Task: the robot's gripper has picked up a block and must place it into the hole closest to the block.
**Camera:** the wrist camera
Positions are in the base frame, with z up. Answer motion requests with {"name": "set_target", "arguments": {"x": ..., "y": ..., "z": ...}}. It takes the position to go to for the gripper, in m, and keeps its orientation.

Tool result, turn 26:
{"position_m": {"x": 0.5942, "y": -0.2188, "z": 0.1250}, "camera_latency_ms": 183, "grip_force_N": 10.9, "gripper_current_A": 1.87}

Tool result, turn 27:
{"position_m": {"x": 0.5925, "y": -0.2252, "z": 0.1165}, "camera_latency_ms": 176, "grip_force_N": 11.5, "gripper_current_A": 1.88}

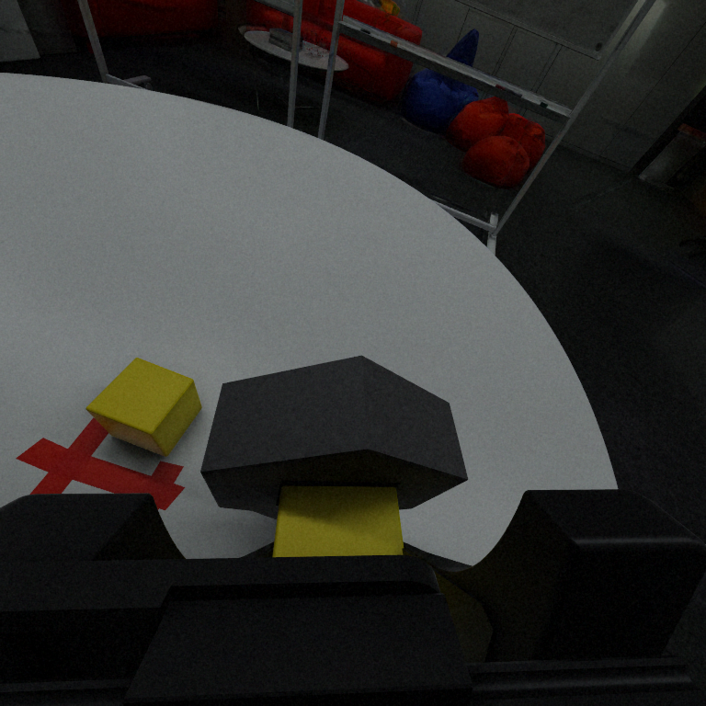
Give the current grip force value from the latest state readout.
11.5 N
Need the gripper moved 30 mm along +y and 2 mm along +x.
{"name": "set_target", "arguments": {"x": 0.5945, "y": -0.1952, "z": 0.1165}}
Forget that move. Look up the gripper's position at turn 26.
{"x": 0.5942, "y": -0.2188, "z": 0.1250}
